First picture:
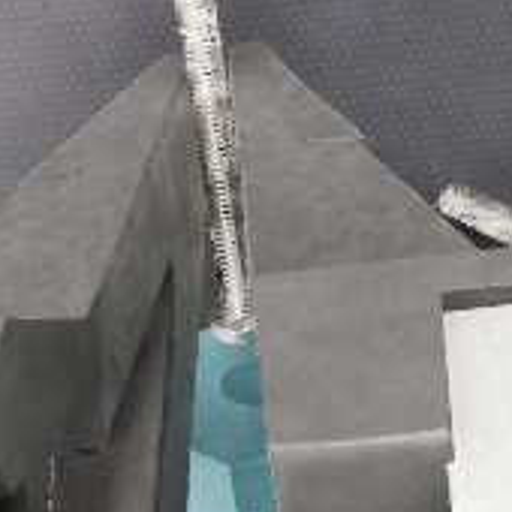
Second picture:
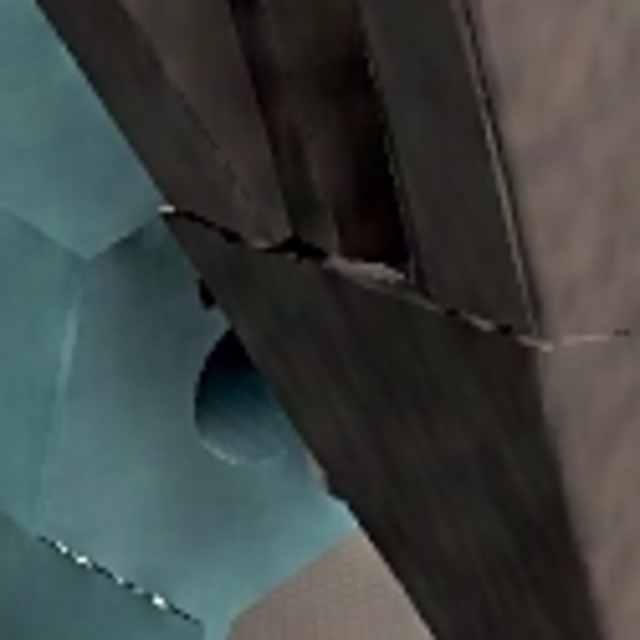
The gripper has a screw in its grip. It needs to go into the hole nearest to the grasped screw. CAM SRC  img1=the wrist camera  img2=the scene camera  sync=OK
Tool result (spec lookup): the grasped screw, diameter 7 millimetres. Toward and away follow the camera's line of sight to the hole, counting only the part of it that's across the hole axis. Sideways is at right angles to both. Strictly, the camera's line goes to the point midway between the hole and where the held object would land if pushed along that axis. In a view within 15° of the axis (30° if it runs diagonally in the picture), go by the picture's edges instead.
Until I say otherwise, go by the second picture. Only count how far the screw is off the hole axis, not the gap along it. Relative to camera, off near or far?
Far
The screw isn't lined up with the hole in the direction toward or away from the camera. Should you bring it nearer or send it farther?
Nearer
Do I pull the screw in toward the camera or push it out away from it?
Pull it in toward the camera, 2.1 mm.
